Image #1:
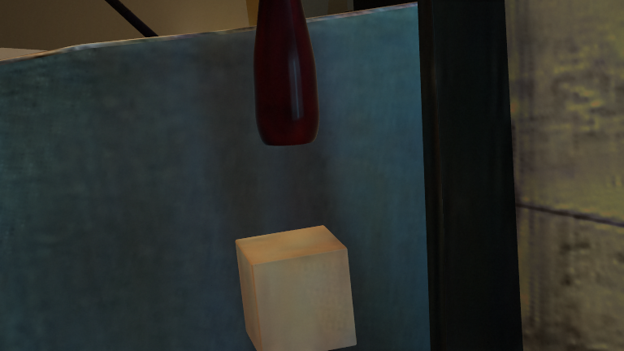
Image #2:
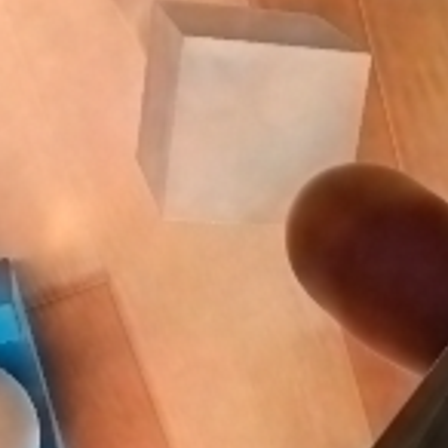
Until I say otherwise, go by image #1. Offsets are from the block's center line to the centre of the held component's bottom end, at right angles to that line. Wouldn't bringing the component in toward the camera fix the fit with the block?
No
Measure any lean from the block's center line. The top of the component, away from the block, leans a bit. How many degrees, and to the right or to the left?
2° to the right
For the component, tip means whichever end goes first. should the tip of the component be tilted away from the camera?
yes
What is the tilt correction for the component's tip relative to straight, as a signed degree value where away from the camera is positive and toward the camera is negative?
+4°
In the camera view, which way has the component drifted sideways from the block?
To the right
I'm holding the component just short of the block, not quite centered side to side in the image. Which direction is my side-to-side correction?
Leftward.
